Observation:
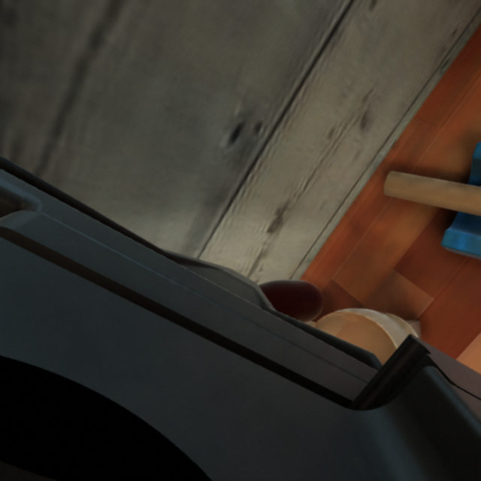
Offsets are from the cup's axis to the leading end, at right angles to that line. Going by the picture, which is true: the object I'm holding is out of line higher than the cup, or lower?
higher

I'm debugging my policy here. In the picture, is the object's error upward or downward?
Upward

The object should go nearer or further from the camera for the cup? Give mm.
Nearer, 5.9 mm.
